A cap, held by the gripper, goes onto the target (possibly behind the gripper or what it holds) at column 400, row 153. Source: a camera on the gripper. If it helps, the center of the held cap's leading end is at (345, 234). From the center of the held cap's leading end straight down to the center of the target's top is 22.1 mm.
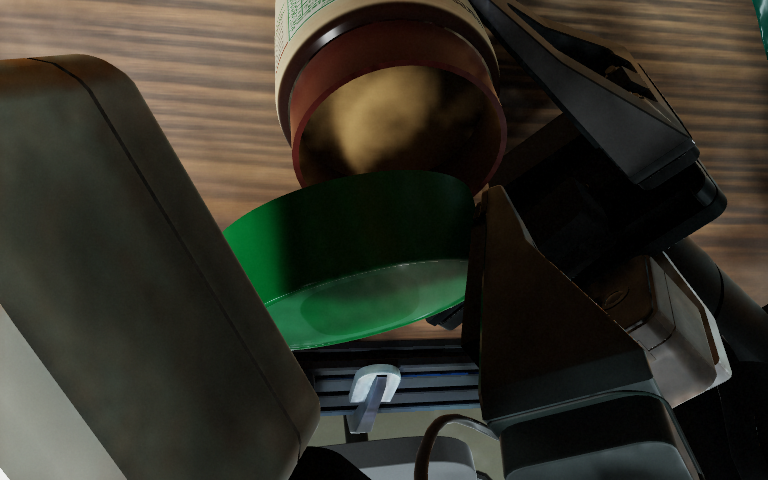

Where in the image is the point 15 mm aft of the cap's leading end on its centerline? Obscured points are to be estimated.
(359, 289)
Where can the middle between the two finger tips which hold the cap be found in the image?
(362, 266)
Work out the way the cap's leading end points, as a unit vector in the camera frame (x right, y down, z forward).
[-0.25, -0.91, 0.33]
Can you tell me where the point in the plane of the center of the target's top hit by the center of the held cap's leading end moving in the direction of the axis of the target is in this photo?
(338, 176)
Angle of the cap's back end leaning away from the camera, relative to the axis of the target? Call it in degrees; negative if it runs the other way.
22
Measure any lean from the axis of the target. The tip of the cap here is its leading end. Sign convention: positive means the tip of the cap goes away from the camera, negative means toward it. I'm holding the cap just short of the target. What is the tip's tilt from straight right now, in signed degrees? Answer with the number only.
-22
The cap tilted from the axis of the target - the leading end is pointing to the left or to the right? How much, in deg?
Left, 5 degrees
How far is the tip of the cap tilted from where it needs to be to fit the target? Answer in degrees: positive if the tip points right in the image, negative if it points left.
-5°
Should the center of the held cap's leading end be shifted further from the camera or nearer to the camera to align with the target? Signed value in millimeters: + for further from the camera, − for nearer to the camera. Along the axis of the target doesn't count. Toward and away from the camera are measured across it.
-4.3
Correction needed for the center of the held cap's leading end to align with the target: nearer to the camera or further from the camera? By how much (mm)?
Nearer, 4.3 mm
